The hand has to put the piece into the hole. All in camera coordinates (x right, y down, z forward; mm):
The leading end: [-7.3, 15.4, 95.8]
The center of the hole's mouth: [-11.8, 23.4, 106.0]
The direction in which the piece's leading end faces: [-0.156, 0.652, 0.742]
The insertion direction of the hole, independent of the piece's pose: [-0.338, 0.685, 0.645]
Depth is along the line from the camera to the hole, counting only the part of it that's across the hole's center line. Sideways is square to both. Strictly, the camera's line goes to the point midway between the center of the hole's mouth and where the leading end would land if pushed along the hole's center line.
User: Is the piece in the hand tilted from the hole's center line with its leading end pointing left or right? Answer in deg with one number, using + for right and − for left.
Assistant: 8.5
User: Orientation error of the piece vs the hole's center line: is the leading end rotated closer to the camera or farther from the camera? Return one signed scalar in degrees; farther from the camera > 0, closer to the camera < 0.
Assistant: 8.4
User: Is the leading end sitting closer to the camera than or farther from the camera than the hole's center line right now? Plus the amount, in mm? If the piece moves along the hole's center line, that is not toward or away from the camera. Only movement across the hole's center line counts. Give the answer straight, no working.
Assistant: 2 mm closer
